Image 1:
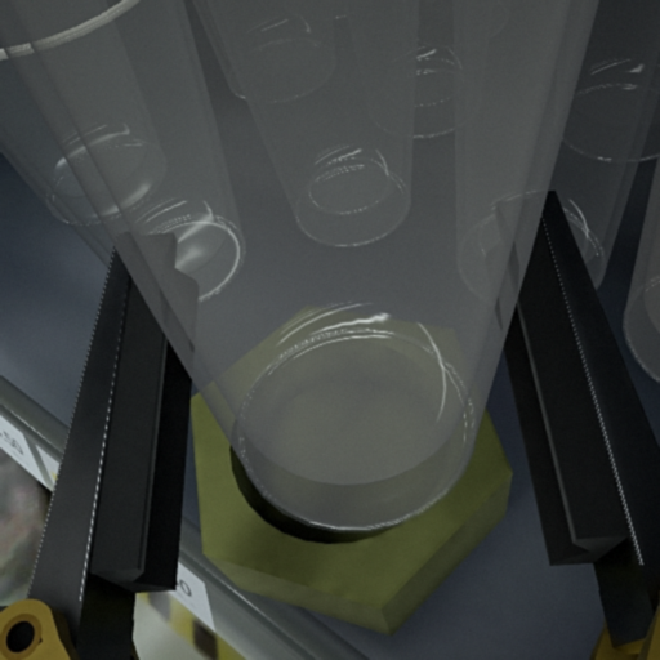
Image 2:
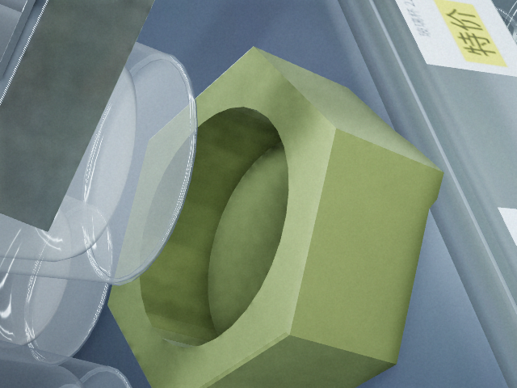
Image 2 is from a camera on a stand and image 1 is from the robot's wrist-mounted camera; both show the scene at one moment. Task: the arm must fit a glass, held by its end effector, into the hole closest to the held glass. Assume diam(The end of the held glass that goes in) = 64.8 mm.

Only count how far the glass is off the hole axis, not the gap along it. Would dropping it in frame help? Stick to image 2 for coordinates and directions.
Yes

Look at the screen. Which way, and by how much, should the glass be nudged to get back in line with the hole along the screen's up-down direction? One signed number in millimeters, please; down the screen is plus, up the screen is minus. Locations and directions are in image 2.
+8 mm
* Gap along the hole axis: 21 mm
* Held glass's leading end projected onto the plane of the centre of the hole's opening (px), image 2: [204, 191]
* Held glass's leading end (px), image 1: [355, 421]
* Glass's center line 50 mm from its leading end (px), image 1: [338, 289]

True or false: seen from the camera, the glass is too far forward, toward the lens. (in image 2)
False
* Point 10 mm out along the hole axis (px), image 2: [178, 215]
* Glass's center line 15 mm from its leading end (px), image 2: [89, 157]
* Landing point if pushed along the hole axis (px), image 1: [364, 454]

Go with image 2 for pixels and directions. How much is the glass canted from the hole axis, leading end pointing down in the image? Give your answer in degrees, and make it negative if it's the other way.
-5

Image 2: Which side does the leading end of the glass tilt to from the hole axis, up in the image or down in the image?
Up

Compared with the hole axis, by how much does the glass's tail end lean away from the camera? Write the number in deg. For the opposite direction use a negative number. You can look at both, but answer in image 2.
4

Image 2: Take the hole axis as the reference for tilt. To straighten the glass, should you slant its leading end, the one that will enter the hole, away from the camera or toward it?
away
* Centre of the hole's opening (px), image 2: [208, 224]
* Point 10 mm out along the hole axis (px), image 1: [332, 416]
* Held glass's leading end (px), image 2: [141, 169]
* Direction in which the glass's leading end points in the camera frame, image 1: [0.10, 0.65, 0.76]
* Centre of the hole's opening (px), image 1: [337, 431]

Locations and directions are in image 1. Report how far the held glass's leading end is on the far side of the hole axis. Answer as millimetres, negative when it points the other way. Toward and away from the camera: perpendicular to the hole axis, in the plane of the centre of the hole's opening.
-10
